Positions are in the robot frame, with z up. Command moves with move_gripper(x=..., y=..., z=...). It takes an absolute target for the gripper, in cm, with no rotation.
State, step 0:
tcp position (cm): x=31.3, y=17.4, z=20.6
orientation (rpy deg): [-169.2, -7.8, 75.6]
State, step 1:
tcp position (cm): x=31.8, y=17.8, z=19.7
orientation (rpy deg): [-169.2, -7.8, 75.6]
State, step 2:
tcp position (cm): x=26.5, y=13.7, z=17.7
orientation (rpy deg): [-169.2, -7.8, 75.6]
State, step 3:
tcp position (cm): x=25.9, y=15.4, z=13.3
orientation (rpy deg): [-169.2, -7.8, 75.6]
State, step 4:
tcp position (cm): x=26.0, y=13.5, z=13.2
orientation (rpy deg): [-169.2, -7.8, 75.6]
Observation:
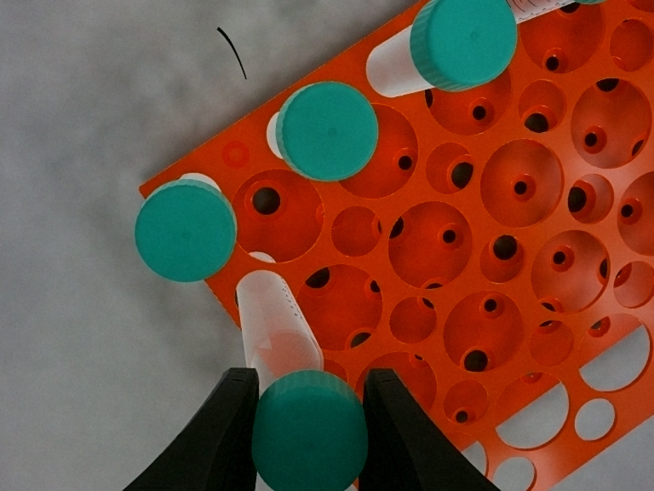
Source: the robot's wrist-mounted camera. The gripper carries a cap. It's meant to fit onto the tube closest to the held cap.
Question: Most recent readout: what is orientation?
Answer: [-169.2, -7.8, 75.6]

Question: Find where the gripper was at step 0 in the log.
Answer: x=31.3, y=17.4, z=20.6
